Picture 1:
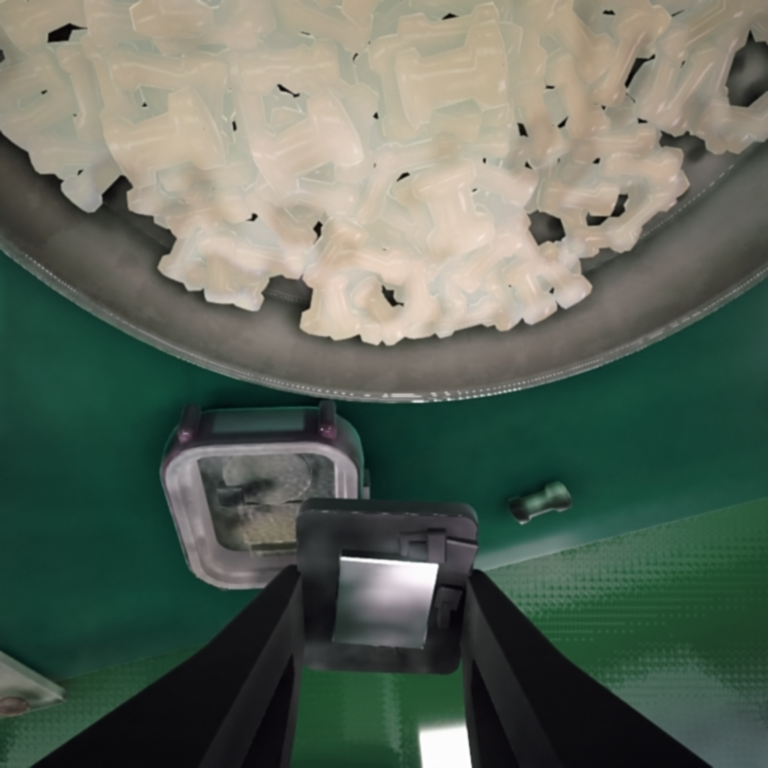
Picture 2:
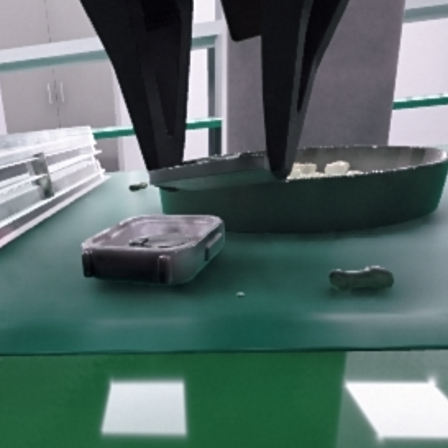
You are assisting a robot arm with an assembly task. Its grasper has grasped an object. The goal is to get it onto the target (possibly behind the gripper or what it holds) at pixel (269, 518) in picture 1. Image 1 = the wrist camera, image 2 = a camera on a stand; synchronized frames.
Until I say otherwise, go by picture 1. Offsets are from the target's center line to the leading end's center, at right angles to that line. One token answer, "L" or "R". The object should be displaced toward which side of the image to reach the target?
L
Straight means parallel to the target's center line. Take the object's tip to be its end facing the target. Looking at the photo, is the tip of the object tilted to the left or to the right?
To the right.
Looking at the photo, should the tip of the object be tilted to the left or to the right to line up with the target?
To the left.
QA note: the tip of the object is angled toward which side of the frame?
Right
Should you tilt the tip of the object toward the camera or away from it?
toward
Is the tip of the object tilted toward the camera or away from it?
away
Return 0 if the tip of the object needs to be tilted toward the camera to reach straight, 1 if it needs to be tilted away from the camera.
0
